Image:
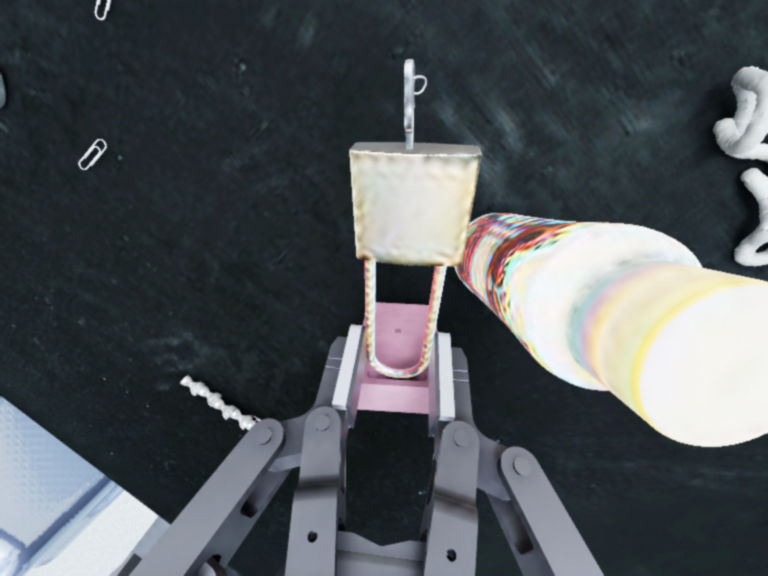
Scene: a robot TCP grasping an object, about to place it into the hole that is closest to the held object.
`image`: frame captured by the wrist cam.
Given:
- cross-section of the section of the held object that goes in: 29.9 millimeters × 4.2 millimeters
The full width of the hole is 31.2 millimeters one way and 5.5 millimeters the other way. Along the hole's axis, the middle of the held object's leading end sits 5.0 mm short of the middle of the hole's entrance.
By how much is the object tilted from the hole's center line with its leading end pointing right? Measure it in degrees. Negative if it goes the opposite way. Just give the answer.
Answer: 1
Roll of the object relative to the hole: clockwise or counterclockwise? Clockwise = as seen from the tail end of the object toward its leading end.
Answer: clockwise
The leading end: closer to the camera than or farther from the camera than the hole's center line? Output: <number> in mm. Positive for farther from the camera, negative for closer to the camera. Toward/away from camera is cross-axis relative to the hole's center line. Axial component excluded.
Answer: -4.9
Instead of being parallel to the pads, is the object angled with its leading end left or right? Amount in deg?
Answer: right, 2°
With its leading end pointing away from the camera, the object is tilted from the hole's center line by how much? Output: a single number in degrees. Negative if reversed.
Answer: 7
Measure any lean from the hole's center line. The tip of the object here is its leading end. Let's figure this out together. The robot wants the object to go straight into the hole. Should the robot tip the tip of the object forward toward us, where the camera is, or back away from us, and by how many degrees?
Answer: Forward toward us, 7 degrees.
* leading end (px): [396, 376]
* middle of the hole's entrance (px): [396, 375]
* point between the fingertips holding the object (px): [397, 352]
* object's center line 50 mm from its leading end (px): [399, 298]
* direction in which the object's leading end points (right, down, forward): [0.00, 0.79, 0.61]
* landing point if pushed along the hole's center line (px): [396, 383]
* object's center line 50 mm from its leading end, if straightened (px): [402, 290]
